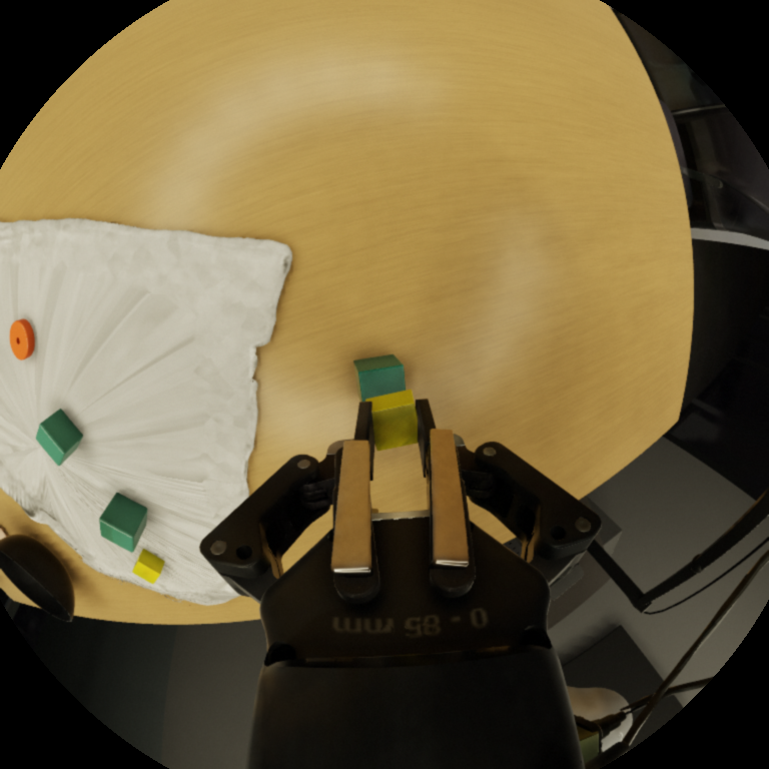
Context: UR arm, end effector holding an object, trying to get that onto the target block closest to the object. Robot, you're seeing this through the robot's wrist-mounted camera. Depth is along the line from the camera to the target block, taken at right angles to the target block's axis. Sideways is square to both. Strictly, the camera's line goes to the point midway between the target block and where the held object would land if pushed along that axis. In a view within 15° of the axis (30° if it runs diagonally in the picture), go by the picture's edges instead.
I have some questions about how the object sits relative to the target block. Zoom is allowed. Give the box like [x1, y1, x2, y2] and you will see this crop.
[310, 330, 440, 460]
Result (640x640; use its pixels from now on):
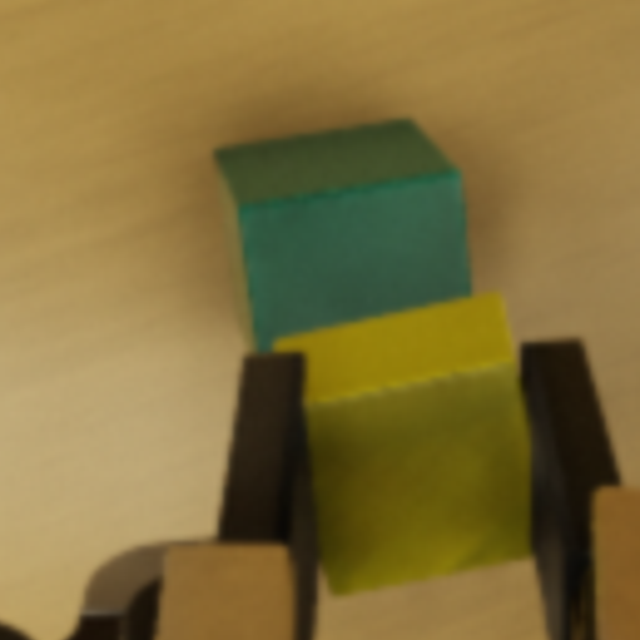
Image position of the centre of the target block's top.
[362, 288]
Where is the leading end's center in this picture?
[411, 409]
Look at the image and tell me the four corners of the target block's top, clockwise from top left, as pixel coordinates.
[236, 206], [463, 168], [478, 364], [263, 404]
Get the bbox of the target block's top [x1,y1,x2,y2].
[236, 168, 478, 404]
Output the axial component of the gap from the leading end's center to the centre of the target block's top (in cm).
2.68 cm
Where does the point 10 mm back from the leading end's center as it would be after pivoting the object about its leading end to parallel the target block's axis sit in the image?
[433, 449]
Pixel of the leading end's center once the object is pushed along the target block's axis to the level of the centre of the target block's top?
[362, 320]
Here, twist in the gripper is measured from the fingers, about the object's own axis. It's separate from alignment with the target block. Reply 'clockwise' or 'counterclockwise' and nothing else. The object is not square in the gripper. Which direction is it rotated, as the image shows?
counterclockwise
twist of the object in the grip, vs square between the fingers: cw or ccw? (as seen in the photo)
ccw
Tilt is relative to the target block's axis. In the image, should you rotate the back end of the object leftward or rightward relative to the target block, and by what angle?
Rightward, 13°
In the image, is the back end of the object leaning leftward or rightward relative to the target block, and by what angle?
Leftward, 13°
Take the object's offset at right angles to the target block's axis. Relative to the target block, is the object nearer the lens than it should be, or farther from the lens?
Farther
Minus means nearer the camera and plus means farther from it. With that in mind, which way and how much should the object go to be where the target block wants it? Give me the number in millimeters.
-4.0 mm
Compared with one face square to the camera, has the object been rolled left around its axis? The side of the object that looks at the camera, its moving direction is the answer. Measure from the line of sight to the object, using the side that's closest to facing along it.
yes
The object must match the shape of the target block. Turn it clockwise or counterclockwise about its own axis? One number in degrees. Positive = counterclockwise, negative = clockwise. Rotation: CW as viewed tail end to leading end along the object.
-9
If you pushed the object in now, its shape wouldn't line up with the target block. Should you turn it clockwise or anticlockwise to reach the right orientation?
Turn it clockwise.
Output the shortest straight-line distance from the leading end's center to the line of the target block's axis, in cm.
0.44 cm
